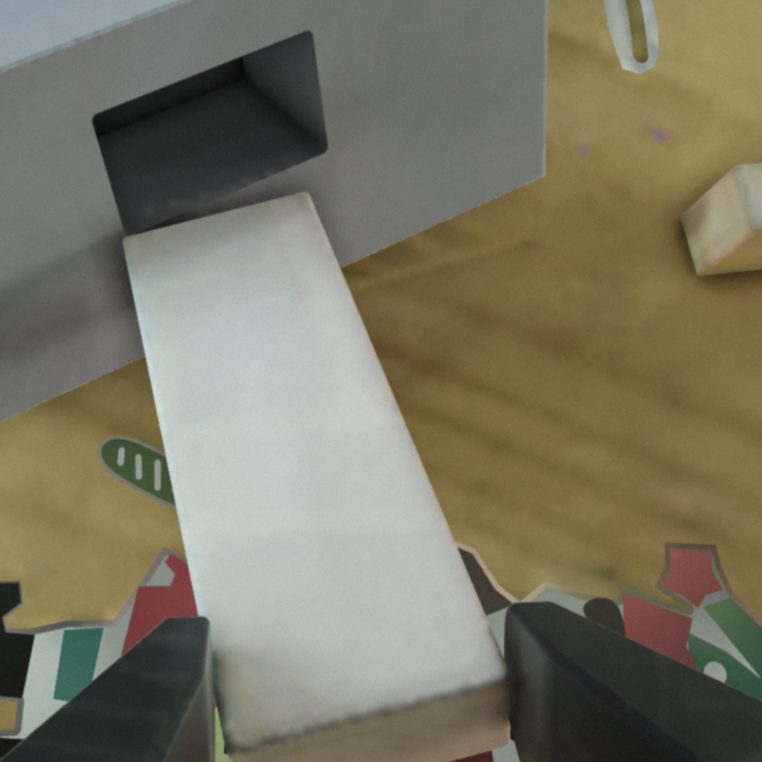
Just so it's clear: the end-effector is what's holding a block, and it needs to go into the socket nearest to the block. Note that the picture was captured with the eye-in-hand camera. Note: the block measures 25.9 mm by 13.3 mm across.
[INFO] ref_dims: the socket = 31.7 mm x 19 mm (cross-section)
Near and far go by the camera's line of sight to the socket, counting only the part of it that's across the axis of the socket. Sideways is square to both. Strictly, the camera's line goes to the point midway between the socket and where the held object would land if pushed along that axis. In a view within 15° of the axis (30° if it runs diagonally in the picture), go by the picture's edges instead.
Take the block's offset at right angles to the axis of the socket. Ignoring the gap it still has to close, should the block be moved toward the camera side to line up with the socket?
Yes

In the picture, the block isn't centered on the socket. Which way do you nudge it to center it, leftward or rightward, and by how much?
Rightward, 10.0 mm

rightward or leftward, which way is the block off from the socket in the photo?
leftward

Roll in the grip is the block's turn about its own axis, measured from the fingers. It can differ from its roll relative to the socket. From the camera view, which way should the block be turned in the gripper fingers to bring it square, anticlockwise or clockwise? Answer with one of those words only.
clockwise

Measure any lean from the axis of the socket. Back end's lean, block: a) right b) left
b

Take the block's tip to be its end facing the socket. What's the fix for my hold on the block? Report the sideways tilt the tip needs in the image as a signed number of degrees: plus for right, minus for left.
-14°
